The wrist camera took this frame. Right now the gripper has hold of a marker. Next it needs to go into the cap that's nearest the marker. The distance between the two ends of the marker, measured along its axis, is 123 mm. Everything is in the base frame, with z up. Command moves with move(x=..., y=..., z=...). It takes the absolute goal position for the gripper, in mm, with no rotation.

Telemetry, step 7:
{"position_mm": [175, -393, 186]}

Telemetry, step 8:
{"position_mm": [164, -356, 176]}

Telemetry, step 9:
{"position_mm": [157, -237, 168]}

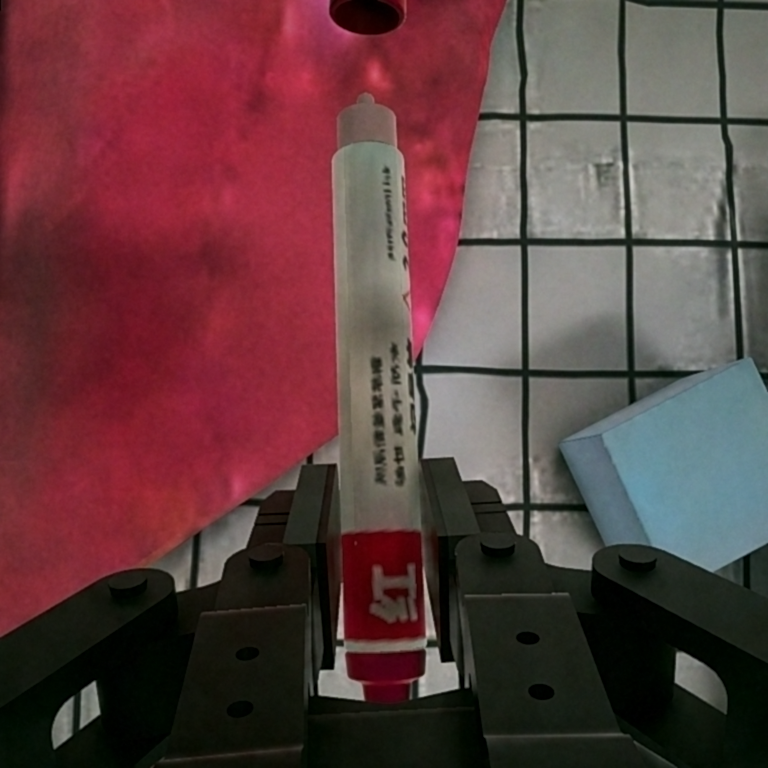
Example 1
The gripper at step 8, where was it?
[164, -356, 176]
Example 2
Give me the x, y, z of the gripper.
[157, -237, 168]
